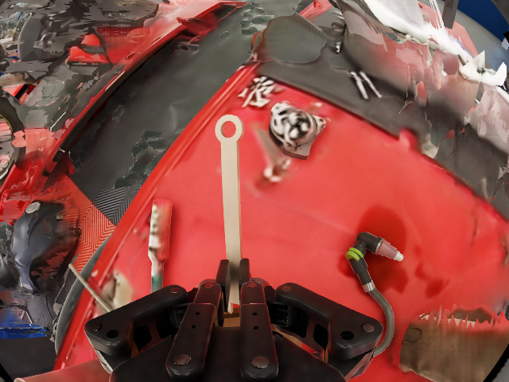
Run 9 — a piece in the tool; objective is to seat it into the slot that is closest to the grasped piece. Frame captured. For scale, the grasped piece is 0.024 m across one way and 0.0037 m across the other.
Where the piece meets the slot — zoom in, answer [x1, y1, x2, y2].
[160, 200, 300, 340]
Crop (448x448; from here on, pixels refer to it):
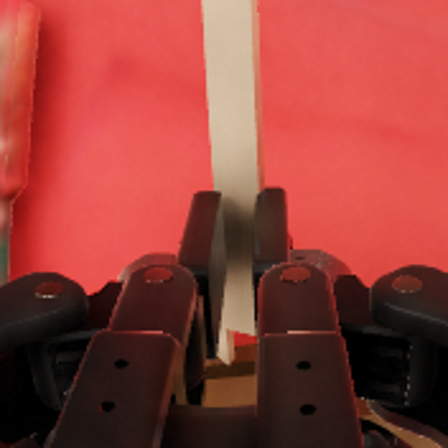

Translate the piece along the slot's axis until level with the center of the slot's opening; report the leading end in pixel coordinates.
(252, 368)

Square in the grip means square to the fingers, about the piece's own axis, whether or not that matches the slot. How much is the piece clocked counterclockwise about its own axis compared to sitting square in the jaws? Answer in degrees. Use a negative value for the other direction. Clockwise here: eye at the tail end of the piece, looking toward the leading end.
-22

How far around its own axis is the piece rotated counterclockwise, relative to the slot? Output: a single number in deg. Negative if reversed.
-21

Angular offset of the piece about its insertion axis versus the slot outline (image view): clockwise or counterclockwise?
clockwise

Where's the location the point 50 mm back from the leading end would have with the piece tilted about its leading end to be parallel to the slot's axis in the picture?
(209, 207)

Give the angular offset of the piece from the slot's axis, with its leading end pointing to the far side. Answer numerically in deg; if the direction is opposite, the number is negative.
0

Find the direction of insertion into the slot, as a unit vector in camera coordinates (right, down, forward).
[0.16, 0.96, 0.22]

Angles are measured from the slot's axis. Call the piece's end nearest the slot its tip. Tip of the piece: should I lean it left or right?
Right.

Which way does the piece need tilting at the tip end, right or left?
Right

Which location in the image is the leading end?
(251, 366)

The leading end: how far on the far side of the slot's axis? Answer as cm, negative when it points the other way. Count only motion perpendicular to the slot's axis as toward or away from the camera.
-0.04

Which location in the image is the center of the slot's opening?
(250, 368)

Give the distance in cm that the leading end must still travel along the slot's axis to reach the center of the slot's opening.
0.11 cm
